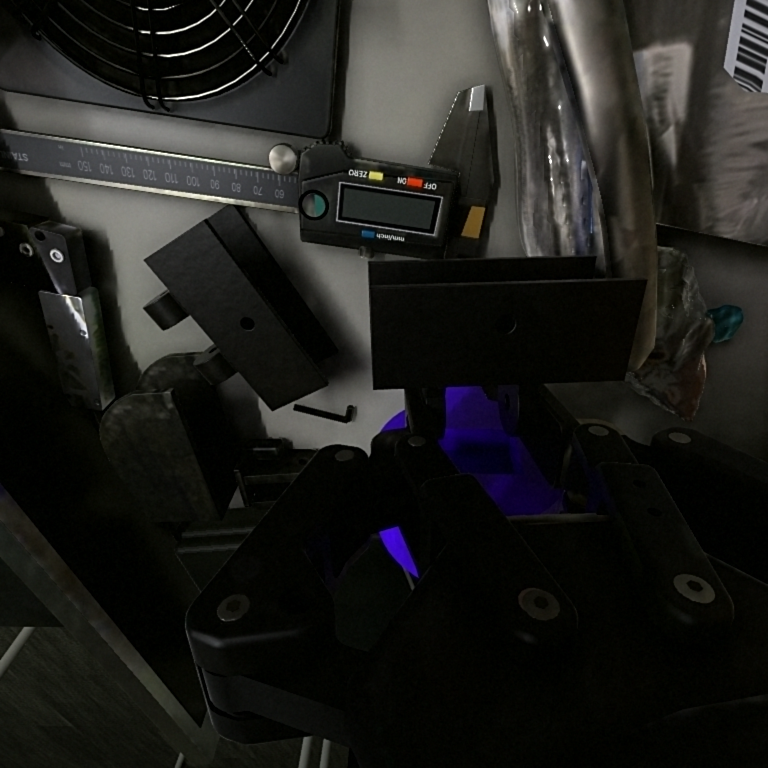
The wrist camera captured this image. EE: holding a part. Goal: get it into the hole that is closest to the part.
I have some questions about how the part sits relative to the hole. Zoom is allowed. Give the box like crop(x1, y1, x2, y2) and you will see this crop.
crop(290, 150, 720, 580)
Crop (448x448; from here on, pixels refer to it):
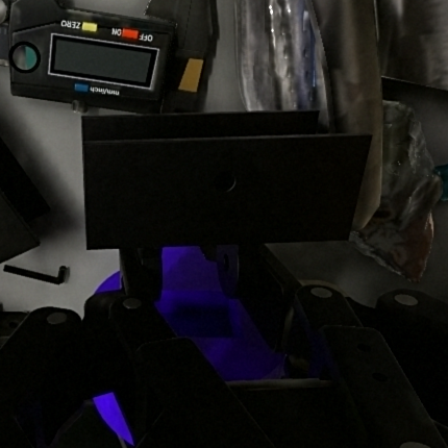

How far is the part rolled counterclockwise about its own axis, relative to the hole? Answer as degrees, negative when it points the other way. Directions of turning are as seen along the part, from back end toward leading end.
6.1

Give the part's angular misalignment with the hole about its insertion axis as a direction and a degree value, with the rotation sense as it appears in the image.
anticlockwise 6.1 deg

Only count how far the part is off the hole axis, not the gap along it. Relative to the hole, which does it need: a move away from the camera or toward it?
away

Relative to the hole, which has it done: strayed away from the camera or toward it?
toward

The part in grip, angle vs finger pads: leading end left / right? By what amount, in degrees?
Left, 0.3 degrees

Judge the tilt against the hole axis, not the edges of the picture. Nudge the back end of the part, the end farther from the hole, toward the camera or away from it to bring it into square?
Toward the camera

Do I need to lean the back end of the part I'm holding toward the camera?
Yes.

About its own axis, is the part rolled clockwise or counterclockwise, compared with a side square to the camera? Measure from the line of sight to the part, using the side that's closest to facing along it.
Counterclockwise

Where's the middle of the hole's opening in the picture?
[186, 312]

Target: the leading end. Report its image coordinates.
[189, 294]

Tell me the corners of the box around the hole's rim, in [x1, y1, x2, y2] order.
[135, 289, 244, 338]

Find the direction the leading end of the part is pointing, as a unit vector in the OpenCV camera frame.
[0.02, 0.89, 0.45]

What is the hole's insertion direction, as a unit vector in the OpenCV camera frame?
[0.03, 0.84, 0.55]

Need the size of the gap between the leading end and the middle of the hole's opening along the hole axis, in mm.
15.2 mm

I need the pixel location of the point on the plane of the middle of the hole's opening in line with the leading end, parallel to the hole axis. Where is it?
[186, 328]

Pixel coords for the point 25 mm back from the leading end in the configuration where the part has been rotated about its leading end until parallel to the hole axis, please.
[195, 232]

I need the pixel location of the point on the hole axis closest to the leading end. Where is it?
[189, 279]

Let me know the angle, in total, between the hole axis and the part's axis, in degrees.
6.5 degrees
